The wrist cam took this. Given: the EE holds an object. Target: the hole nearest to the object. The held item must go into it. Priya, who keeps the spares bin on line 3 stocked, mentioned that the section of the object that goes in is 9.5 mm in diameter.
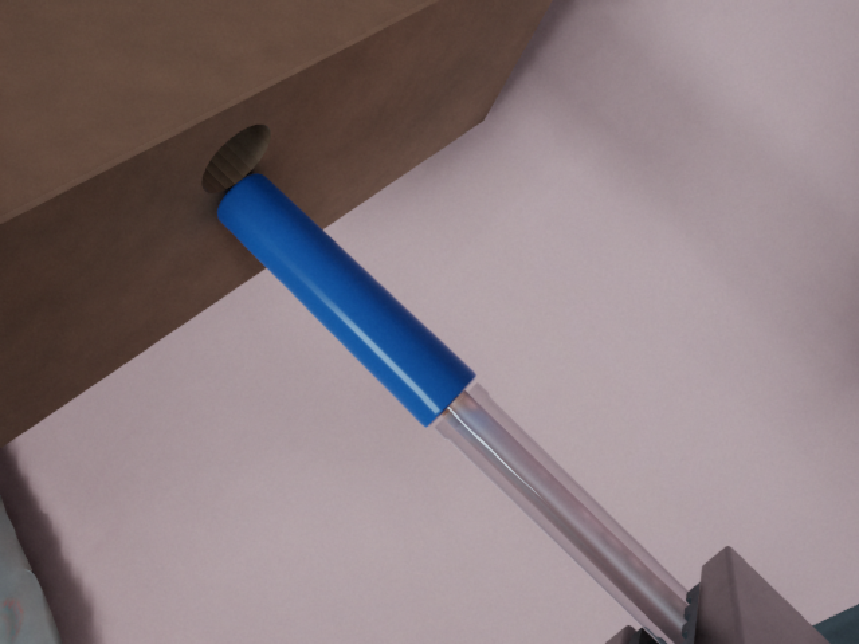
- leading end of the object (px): (238, 194)
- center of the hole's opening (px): (237, 159)
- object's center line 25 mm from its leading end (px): (367, 319)
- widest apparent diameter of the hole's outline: 90 px
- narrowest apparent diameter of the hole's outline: 38 px
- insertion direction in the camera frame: [-0.71, -0.70, 0.12]
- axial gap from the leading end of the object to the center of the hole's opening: 0.2 mm
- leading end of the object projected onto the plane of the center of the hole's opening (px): (237, 193)
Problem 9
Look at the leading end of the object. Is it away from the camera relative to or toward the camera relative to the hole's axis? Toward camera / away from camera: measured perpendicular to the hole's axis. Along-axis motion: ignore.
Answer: away
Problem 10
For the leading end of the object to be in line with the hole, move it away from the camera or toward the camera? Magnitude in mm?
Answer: 8.0 mm toward
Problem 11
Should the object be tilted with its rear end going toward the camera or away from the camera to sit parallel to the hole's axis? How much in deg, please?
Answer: 1.2° toward
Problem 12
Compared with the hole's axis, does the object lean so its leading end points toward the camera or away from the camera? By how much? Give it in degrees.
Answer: 1.2° toward
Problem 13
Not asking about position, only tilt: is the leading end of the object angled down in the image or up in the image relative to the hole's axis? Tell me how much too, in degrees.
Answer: 0.7° down
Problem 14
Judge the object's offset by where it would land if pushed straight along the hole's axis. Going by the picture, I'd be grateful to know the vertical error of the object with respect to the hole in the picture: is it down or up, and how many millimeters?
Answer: Down, 3.2 mm
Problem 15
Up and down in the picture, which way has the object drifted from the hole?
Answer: Down
